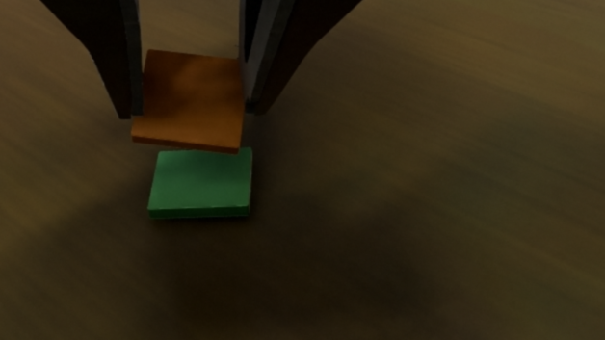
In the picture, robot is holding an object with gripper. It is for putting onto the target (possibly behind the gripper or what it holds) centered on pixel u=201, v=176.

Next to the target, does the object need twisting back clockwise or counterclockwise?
counterclockwise

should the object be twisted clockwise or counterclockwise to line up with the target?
counterclockwise

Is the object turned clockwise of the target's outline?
Yes.

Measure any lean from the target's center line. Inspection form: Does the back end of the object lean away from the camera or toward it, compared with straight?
The back end leans 25° toward the camera.

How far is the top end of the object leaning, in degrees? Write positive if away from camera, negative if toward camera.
-25°

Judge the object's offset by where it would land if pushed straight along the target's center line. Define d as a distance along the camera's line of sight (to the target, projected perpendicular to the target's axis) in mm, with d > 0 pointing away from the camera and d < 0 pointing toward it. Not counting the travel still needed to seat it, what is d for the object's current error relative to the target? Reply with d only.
-3.0

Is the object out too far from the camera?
No

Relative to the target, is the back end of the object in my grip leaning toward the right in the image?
Yes

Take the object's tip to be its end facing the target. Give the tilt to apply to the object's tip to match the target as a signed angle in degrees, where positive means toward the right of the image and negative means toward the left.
+5°

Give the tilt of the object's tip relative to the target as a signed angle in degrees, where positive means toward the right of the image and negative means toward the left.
-5°

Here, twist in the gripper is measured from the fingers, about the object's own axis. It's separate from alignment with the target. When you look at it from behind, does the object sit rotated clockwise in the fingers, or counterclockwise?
clockwise

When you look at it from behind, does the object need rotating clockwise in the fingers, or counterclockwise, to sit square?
counterclockwise
